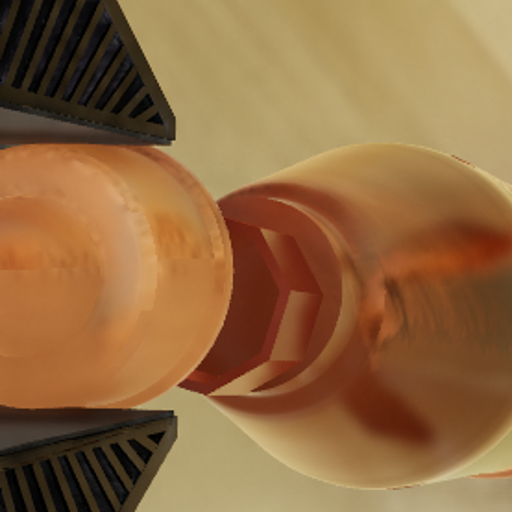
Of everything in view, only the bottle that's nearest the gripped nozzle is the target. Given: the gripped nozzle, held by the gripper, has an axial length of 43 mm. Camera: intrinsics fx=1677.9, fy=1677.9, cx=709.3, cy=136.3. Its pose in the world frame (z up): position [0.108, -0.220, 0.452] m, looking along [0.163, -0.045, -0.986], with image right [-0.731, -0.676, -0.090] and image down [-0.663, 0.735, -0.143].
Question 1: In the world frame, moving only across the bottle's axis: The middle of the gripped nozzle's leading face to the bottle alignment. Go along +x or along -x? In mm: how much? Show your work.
Move toward the bottom of the picture ≈ 1.9 mm, along [-0.58, 0.82, 0.00]
Move to the far side ≈ -0.4 mm, along [0.82, 0.58, 0.00]
x: 1.9 × -0.58 + -0.4 × 0.82 = -1.4 mm
So: 1.4 mm -x

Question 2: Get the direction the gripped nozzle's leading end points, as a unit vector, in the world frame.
[0.03, -0.07, -1.00]

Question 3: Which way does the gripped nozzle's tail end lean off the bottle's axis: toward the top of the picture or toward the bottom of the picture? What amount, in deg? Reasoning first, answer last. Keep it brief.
Leading end at (103, 273)
20 mm back along its center line: (14, 274)
If it were straight, that would be at (20, 261)
The difference has a component of 13.5 px toward the bottom of the picture
At about 9.52 px/mm, that's 13.5 / 9.52 = 1.4 mm
Its tail end leans asin(1.4 / 20) = 4° that way, so its leading end points toward the top of the picture
So: 4° down

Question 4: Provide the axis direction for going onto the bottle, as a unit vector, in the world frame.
[0.00, 0.00, -1.00]

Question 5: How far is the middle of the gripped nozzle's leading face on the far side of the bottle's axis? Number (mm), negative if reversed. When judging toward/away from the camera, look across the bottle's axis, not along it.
0.4

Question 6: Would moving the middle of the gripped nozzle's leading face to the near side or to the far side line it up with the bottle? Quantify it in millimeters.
0.4 mm to the near side
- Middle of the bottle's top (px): (199, 301)
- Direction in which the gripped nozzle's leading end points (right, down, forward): [0.12, 0.07, 0.99]

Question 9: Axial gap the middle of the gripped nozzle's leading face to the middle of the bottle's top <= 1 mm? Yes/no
No
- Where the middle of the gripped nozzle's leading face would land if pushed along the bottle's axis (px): (199, 287)
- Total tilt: 4°
